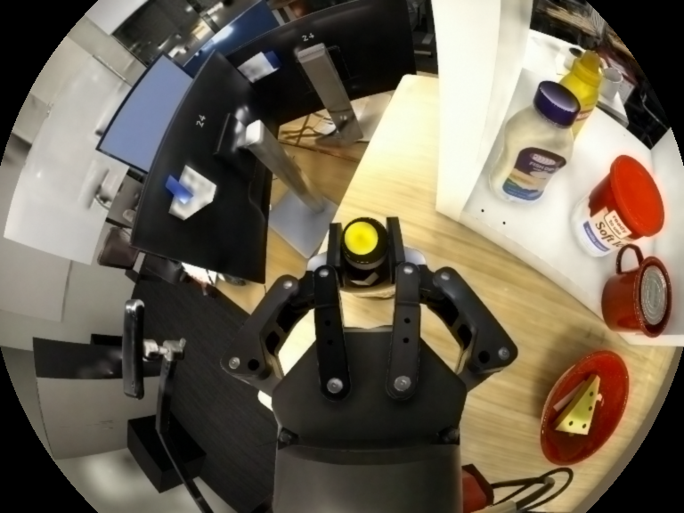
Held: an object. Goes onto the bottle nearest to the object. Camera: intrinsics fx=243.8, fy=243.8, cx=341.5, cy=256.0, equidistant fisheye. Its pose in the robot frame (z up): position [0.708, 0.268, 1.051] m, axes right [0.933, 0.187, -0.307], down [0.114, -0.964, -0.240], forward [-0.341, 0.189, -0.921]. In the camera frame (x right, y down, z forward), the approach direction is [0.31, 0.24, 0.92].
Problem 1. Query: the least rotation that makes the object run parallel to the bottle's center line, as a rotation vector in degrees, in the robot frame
[-7, -13, 0]
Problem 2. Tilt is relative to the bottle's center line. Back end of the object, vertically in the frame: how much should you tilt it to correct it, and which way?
9°, up
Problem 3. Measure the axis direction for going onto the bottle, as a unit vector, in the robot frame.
[0.00, 0.00, -1.00]
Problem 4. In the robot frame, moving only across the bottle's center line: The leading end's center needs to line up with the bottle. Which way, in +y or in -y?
-y
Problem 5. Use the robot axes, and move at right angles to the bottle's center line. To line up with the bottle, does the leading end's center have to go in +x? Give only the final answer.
no
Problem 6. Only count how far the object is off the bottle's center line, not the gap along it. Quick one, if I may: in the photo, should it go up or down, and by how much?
Down, 9 mm
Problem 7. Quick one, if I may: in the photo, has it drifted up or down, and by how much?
Up, 9 mm
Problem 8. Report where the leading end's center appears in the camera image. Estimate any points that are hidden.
(365, 246)
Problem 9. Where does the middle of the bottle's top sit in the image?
(358, 264)
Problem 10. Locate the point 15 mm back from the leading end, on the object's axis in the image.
(365, 242)
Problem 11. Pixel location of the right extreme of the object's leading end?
(388, 244)
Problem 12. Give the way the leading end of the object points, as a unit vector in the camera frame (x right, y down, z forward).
[0.11, 0.10, 0.99]
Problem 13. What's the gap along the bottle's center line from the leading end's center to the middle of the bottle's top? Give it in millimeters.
12 mm
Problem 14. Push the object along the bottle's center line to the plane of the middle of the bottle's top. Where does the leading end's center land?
(369, 250)
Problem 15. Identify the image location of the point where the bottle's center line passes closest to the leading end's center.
(354, 260)
